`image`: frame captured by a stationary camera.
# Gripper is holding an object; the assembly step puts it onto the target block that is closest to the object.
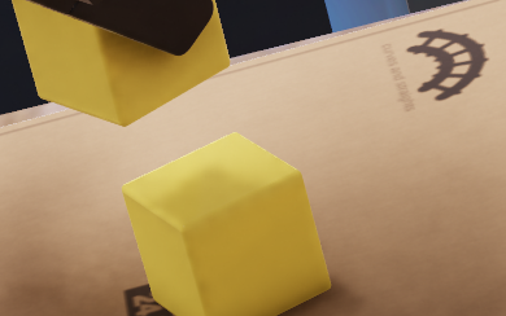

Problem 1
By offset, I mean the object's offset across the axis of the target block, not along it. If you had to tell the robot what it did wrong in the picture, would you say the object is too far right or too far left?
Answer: I'd say it's too far left.

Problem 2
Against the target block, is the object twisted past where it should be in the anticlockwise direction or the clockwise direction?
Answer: anticlockwise

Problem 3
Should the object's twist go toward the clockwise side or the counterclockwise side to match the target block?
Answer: clockwise

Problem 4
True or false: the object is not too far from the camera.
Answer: True
